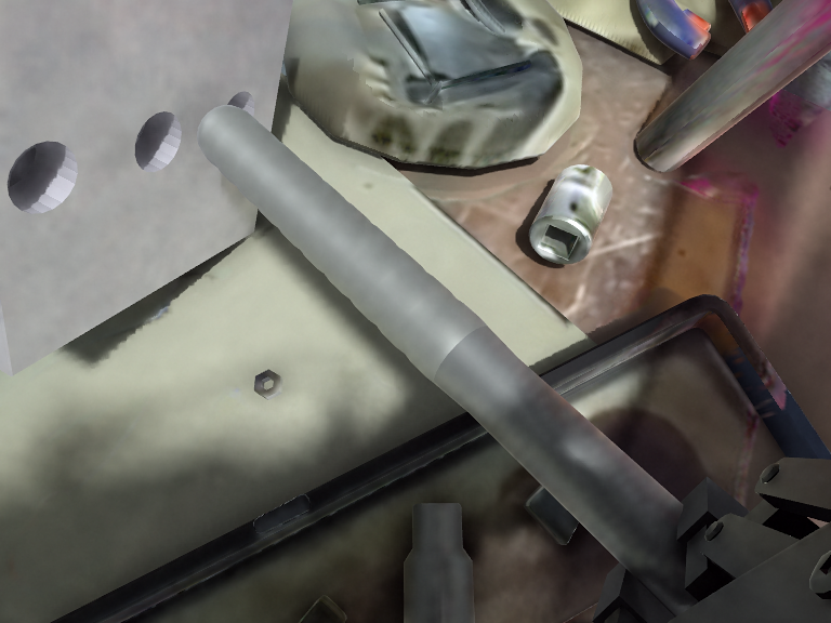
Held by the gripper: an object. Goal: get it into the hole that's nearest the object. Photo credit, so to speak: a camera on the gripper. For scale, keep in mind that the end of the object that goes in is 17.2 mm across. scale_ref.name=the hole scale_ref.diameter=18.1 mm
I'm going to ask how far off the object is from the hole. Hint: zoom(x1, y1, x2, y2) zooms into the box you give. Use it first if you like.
zoom(110, 0, 450, 340)
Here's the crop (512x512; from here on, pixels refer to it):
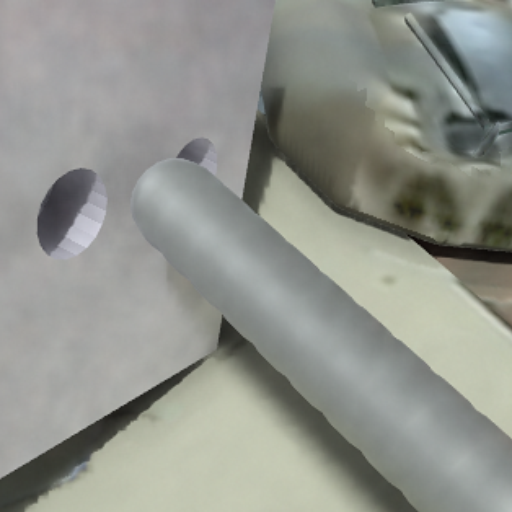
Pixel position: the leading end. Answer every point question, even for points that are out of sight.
[166, 194]
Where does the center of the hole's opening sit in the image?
[73, 214]
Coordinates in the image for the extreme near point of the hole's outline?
[42, 201]
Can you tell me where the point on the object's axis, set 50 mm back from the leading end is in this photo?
[328, 347]
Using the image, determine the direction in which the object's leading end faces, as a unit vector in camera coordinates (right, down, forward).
[-0.67, -0.63, 0.39]
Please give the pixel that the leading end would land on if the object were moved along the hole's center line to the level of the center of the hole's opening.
[97, 160]
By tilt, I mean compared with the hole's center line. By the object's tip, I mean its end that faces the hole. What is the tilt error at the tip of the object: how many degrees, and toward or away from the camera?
18° away from the camera
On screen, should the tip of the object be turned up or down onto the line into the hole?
down
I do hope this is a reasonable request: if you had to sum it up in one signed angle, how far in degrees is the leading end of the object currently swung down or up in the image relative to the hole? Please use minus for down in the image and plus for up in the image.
+13°
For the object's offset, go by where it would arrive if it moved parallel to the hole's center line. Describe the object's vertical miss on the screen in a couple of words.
Too far up
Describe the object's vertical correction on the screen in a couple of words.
Move it down
